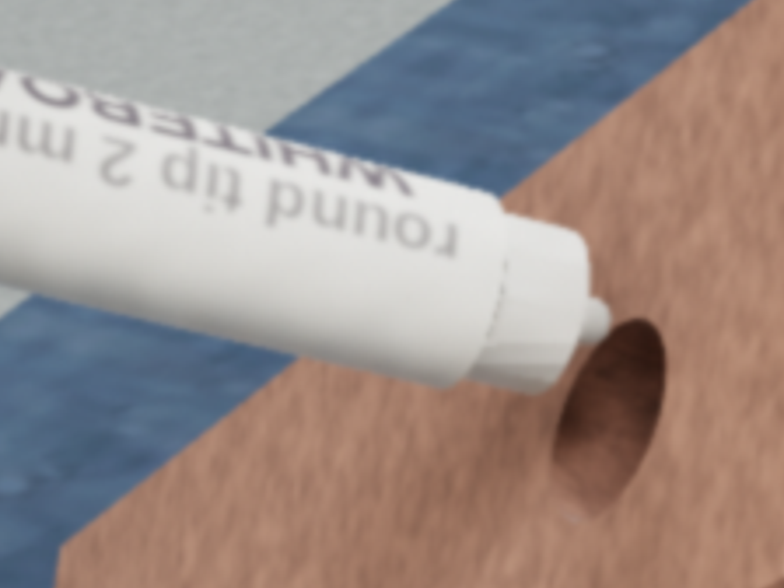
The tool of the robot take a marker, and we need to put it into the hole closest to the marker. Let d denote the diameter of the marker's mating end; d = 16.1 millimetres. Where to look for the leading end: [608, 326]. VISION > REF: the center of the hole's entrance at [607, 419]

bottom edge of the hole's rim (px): [570, 520]
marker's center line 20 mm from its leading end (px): [381, 271]
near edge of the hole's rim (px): [652, 437]
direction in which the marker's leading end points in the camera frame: [0.92, 0.21, 0.33]
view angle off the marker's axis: 67°
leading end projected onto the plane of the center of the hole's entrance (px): [637, 337]
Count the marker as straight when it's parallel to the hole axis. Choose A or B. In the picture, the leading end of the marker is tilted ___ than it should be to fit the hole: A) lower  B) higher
B
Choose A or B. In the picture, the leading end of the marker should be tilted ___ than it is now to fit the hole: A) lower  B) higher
A
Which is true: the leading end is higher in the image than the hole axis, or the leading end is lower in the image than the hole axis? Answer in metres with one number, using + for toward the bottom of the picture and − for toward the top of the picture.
-0.007
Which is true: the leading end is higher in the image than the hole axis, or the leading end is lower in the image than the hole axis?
higher
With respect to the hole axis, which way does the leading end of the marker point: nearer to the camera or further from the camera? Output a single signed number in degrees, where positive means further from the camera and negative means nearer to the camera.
-2
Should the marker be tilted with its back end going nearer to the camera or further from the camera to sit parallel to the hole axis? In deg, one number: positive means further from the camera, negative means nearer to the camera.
-2
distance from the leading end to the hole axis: 0.007 m
